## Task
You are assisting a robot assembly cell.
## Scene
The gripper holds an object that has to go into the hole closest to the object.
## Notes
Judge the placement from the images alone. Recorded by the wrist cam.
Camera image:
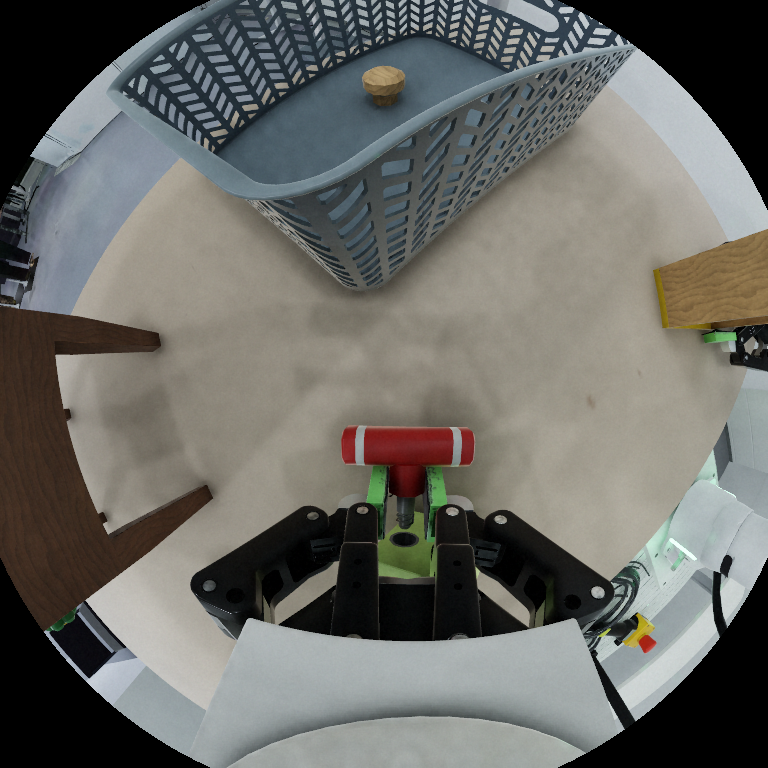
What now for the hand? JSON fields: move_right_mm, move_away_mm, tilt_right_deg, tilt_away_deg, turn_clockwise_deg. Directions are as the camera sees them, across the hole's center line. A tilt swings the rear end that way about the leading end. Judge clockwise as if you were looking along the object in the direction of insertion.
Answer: {"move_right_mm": 0.1, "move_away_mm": 1.8, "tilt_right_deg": 1, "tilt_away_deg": 0, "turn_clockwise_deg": 0}
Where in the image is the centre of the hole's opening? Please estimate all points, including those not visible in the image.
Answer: (404, 539)
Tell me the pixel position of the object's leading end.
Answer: (404, 527)
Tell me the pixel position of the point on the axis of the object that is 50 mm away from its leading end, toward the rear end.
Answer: (408, 440)
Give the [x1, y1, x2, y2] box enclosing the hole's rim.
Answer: [392, 533, 416, 545]
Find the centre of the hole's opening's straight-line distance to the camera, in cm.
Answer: 17.1 cm
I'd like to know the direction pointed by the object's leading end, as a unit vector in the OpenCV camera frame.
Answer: [-0.01, 1.00, 0.06]
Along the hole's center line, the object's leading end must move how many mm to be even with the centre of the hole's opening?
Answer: 9.2 mm
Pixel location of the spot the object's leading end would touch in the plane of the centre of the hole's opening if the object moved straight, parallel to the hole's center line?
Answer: (403, 540)
